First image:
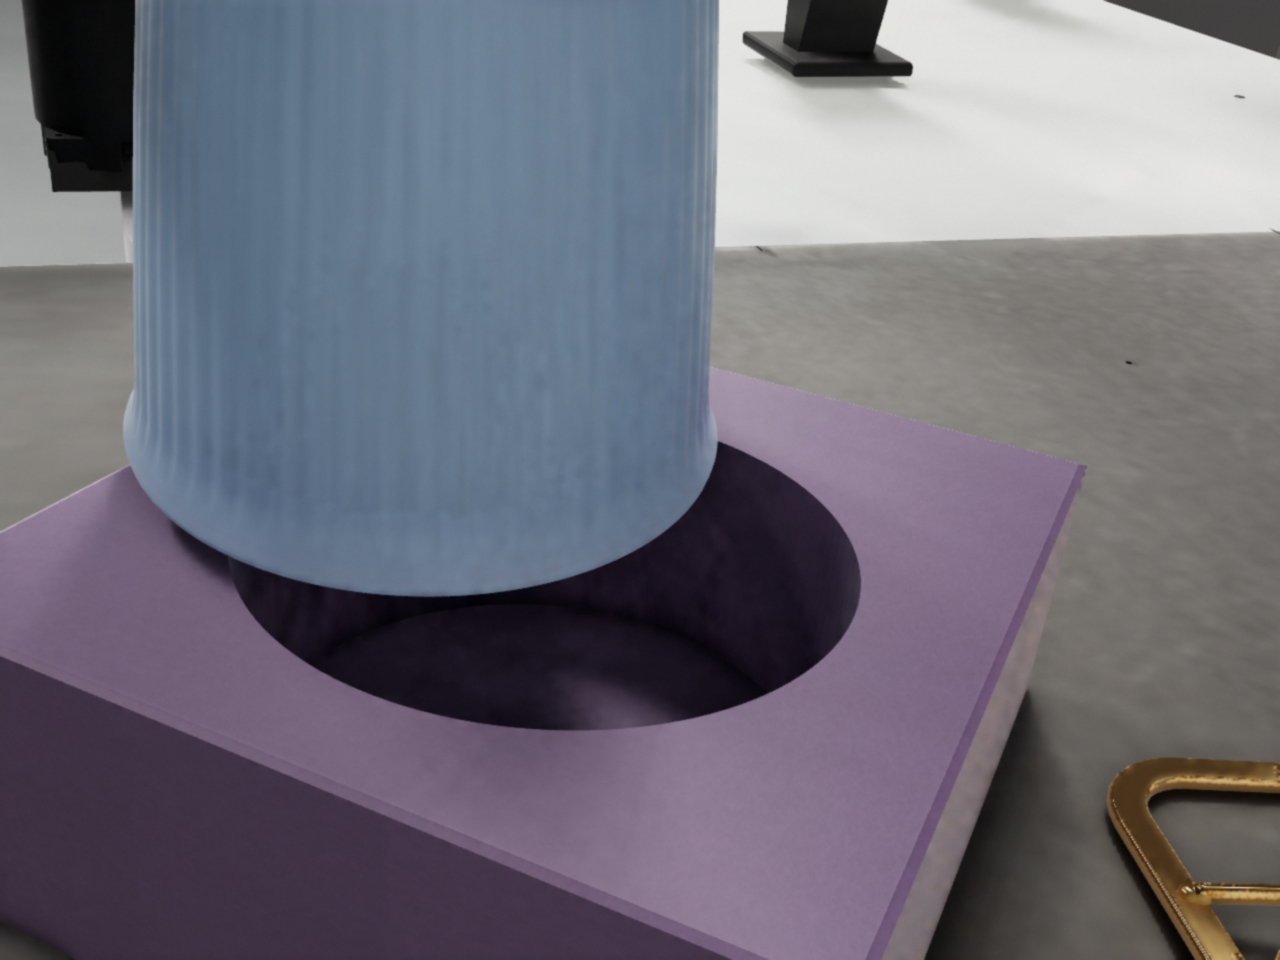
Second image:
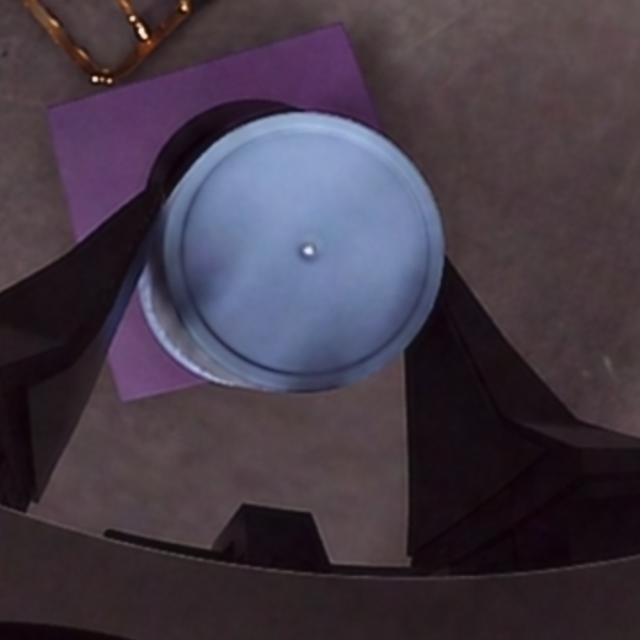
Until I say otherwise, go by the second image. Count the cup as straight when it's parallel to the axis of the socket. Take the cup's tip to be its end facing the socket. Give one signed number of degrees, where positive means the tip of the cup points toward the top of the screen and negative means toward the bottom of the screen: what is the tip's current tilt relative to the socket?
-4.5
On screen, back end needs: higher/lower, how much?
Lower, 4.5°
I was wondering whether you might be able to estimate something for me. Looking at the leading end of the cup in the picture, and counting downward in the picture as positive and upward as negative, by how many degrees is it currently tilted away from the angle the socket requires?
+4.5°
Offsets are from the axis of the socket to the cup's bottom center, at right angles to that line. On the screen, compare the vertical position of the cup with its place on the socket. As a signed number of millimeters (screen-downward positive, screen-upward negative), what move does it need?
-26 mm
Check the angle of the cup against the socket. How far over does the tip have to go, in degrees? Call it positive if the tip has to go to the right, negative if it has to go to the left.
+4.6°
